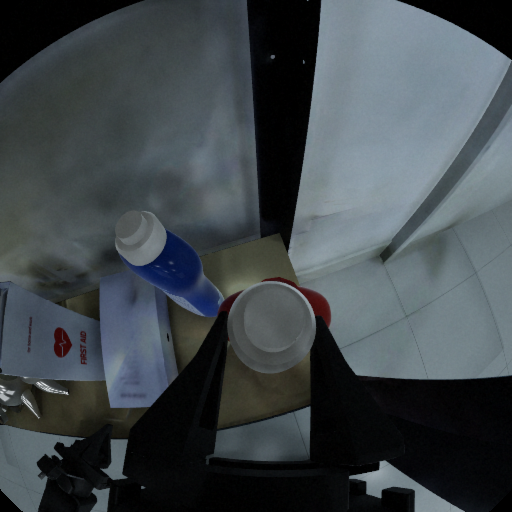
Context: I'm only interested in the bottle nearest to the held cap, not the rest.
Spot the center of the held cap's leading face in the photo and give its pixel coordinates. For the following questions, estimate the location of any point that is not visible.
(270, 331)
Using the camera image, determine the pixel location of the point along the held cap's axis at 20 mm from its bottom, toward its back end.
(272, 323)
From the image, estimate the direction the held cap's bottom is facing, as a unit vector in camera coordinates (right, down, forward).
[0.01, 0.49, 0.87]
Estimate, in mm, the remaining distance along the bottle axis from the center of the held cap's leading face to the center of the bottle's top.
Can't tell exactly from nearly end-on: roughly 12 to 29 mm. A look from the side would settle it.
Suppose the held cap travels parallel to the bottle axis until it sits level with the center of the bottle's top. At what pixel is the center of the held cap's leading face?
(269, 335)
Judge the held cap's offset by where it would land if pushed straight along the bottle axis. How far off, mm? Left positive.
5.2 mm
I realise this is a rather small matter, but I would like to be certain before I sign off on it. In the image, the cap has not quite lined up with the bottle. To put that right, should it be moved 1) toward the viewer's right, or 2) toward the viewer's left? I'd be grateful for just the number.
1
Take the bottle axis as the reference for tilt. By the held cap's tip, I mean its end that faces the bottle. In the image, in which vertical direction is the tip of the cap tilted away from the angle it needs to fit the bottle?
Down
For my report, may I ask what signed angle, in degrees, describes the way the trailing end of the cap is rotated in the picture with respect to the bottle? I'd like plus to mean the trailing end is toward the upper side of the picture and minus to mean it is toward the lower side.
+4°
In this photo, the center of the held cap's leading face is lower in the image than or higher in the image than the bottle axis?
Lower
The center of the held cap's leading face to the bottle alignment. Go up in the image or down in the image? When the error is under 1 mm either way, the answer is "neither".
Up
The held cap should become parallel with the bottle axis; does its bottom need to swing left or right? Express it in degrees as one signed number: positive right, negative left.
2
